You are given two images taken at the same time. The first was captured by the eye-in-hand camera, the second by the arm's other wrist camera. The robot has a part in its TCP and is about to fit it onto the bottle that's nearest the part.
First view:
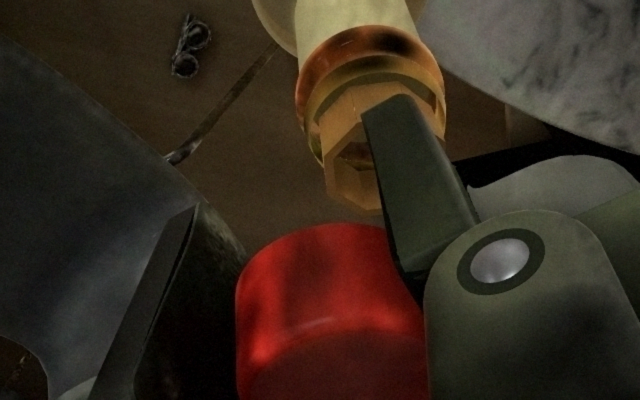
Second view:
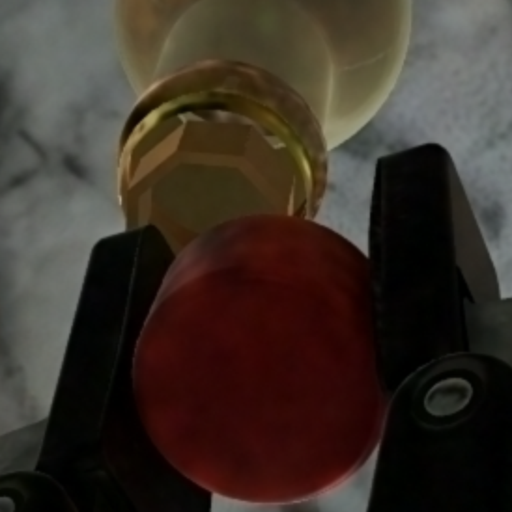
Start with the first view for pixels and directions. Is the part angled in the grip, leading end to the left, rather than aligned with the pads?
no
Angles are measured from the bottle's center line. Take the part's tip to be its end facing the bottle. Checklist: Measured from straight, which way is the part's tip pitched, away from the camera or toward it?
The tip is pitched 2° toward the camera.
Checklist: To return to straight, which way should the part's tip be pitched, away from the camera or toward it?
The tip should be pitched 2° away from the camera.
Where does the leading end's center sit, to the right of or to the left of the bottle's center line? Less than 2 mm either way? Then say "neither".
left
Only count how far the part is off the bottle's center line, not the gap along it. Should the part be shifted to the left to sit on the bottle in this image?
No
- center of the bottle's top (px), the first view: (385, 169)
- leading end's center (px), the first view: (334, 293)
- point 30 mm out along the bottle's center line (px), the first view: (425, 328)
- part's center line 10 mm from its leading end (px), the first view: (346, 362)
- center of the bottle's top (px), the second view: (206, 228)
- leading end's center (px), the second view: (276, 327)
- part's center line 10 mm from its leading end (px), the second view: (265, 372)
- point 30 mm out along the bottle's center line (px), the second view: (168, 352)
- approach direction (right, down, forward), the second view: [0.10, -0.33, 0.94]
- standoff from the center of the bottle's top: 23.0 mm
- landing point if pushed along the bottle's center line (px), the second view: (293, 234)
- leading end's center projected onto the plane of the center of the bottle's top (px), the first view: (320, 178)
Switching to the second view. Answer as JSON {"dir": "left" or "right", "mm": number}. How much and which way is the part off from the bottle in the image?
{"dir": "right", "mm": 9.7}
